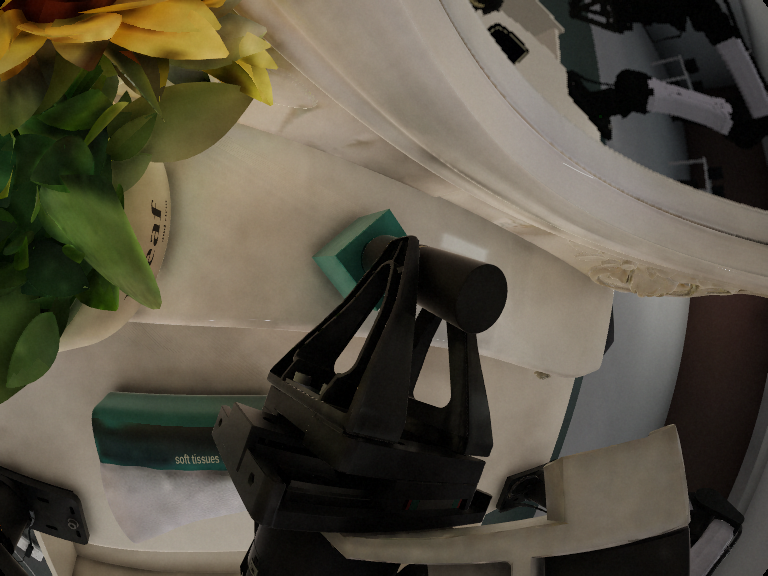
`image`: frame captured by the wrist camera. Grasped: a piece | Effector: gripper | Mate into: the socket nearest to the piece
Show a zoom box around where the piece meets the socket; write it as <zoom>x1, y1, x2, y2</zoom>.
<zoom>310, 190, 500, 380</zoom>
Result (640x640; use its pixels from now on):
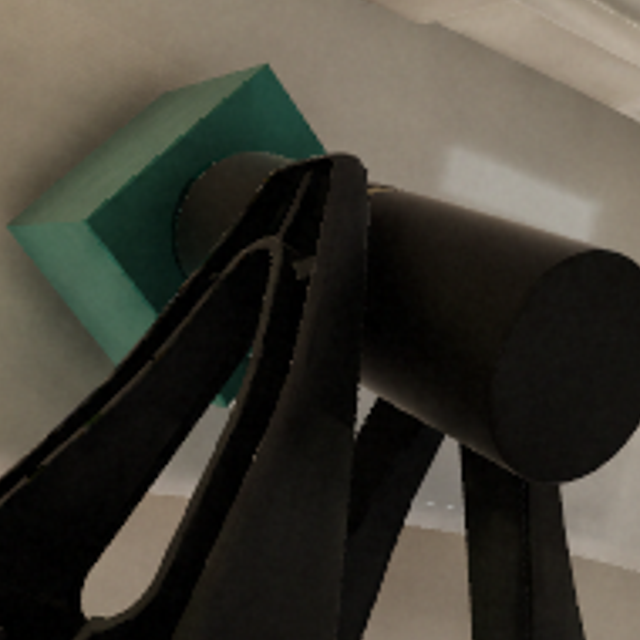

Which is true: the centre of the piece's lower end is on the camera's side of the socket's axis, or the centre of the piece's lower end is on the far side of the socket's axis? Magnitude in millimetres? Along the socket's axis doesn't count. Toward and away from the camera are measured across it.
camera's side, 1.7 mm

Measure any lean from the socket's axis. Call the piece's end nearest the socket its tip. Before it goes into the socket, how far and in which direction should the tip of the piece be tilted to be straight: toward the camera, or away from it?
2° toward the camera

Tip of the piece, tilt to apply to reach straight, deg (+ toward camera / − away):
2°

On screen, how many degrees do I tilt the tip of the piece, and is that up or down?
11°, down

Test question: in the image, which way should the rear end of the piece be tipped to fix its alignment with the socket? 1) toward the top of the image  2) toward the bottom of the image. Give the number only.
1

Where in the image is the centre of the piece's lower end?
(247, 230)

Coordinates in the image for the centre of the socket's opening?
(242, 233)

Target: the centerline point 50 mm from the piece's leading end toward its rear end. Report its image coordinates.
(442, 311)

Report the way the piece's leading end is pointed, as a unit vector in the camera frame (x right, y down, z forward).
[-0.45, -0.26, 0.85]

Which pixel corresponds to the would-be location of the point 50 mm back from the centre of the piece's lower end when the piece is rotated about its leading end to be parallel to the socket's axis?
(458, 226)

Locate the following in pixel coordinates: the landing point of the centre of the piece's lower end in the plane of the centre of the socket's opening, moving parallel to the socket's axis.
(233, 230)
